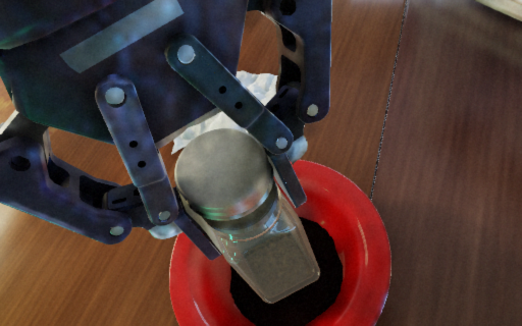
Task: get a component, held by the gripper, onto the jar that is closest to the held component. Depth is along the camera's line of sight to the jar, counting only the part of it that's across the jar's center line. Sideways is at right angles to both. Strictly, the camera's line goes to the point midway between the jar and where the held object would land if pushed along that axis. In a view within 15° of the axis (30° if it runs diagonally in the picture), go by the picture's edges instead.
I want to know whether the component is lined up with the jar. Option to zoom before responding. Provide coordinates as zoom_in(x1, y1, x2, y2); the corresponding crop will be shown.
zoom_in(140, 120, 300, 280)
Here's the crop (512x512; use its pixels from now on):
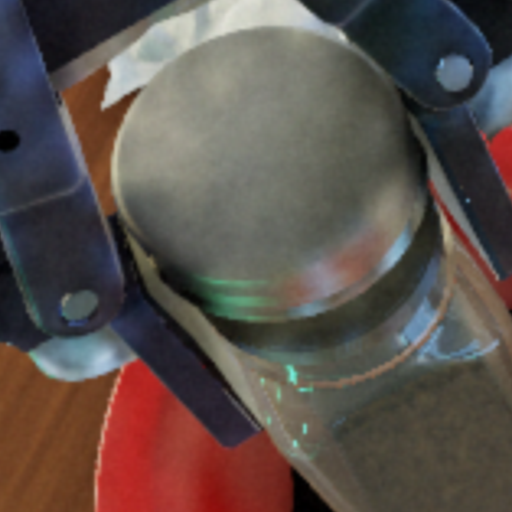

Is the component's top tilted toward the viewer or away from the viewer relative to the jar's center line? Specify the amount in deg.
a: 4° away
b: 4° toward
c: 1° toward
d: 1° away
b

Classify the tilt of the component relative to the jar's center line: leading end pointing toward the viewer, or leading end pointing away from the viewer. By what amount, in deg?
away, 4°

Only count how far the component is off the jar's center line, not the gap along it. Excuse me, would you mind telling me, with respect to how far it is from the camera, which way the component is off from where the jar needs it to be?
Too far from the camera

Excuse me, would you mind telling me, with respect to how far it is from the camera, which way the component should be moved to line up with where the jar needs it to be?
Nearer the camera

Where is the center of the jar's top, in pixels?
(303,229)

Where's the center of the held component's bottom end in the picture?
(278,185)

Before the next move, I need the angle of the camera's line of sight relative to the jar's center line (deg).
35°

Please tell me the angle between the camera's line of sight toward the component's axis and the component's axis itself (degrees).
34°

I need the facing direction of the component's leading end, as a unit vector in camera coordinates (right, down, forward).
[0.24, 0.50, 0.83]

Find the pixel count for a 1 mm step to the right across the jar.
6.4

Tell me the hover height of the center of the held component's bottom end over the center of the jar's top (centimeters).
0.86 cm

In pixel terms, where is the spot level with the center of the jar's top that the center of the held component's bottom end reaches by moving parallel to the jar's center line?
(296,212)

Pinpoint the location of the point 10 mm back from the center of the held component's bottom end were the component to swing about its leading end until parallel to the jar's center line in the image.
(254,150)
